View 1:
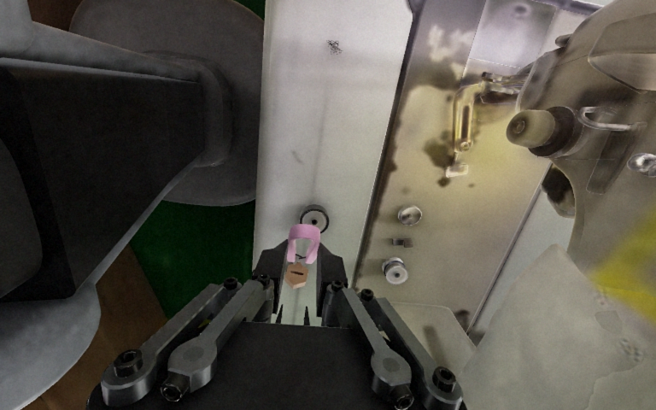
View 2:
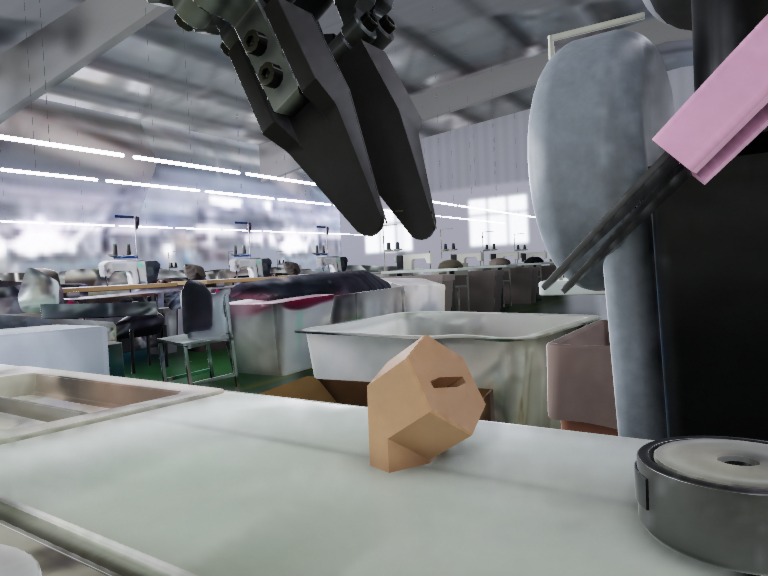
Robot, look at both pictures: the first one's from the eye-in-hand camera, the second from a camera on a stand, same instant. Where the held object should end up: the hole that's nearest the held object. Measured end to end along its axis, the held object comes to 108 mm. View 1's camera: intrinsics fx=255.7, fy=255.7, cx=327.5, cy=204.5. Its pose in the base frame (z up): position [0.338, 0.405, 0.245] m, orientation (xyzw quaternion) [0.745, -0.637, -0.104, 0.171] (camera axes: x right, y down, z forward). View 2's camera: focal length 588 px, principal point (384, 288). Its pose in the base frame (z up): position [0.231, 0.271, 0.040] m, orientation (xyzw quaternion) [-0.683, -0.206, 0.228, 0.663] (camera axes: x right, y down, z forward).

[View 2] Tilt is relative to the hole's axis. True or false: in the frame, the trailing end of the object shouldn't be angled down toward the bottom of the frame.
False
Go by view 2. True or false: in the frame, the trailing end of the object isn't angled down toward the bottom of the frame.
True
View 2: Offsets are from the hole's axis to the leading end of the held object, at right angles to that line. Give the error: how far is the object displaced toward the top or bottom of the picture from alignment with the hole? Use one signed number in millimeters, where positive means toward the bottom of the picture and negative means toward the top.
-4.1 mm
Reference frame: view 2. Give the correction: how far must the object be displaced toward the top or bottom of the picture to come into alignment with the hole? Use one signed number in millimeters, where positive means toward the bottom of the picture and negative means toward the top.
+4.1 mm
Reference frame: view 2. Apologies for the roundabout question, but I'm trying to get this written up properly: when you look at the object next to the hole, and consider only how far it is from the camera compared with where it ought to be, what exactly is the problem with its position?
It's too far from the camera
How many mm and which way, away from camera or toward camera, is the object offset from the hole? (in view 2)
1.0 mm away from the camera.
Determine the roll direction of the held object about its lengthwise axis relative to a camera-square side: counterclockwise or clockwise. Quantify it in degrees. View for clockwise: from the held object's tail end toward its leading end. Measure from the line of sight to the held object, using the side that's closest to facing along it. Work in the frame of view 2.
clockwise, 21°
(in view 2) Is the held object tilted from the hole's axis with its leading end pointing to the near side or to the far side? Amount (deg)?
near side, 3°
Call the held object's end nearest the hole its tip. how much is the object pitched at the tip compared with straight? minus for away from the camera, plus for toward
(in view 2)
+3°
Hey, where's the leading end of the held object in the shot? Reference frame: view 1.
(298, 265)
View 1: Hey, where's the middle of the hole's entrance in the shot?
(297, 273)
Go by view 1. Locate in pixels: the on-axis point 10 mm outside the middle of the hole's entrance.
(297, 269)
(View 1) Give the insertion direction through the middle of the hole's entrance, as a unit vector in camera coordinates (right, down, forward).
[-0.18, 0.56, 0.81]
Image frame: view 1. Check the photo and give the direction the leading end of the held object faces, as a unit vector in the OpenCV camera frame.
[-0.14, 0.40, 0.90]
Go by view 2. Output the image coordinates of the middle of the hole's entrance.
(448, 382)
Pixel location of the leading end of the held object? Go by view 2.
(552, 290)
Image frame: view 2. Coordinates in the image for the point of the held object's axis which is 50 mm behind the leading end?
(747, 95)
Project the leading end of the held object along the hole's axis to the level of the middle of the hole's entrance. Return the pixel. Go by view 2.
(440, 366)
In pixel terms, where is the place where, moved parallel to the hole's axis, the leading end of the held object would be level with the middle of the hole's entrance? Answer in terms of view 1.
(296, 276)
